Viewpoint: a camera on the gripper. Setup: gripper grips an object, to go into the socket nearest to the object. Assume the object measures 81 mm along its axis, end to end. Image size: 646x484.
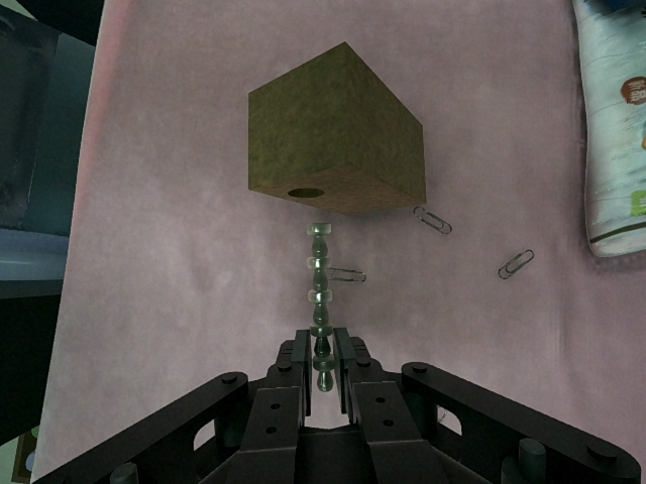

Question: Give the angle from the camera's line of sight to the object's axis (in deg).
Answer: 89

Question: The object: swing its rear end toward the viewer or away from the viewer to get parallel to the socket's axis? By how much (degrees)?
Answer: 8° toward

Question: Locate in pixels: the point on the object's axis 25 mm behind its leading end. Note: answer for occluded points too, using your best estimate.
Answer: (320, 275)

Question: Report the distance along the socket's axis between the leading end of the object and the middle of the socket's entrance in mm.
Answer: 13.7 mm

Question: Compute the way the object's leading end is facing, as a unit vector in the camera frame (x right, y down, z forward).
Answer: [-0.04, -1.00, -0.04]

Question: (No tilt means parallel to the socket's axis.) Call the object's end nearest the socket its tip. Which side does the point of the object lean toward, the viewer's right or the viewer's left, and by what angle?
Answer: The viewer's left, 2°

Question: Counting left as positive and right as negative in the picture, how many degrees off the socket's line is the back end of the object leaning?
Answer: -2°

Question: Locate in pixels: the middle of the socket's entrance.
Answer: (306, 193)

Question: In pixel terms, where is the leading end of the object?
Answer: (318, 223)

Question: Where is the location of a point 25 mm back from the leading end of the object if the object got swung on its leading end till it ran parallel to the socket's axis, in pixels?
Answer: (319, 275)

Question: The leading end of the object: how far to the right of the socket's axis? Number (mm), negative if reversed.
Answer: 5.6

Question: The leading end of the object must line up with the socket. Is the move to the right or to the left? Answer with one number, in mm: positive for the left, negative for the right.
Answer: 5.6

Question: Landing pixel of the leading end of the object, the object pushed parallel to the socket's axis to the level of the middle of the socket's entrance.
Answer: (317, 195)

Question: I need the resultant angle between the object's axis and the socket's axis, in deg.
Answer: 8
